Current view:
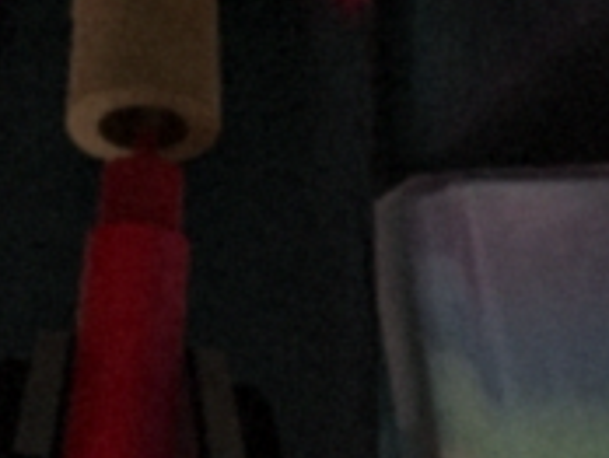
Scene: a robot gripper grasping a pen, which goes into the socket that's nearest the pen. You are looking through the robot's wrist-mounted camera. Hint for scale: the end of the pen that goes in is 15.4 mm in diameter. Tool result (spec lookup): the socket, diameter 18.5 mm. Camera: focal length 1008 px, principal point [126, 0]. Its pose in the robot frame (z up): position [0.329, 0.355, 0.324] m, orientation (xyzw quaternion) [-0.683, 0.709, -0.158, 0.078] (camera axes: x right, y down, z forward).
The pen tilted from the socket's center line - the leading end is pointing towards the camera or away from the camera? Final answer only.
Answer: Towards
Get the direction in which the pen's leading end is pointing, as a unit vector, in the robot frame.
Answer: [0.96, -0.17, -0.21]
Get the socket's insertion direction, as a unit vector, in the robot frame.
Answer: [0.95, -0.11, -0.30]
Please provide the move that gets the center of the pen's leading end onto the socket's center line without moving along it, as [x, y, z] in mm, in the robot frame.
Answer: [-0.5, 0.6, -1.7]
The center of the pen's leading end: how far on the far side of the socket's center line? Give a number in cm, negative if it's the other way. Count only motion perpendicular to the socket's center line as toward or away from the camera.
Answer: -0.2
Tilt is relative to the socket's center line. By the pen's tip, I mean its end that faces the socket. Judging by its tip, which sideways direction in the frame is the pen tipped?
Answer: Right
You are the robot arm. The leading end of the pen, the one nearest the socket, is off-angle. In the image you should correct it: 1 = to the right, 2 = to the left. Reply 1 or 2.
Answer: 2
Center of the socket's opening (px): [143, 129]
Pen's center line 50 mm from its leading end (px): [123, 398]
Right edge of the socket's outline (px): [190, 130]
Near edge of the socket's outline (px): [143, 104]
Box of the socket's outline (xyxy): [97, 105, 189, 152]
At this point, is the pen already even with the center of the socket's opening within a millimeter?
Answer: Yes
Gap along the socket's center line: 0.1 cm
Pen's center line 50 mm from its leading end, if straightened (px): [141, 393]
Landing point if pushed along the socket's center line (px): [147, 125]
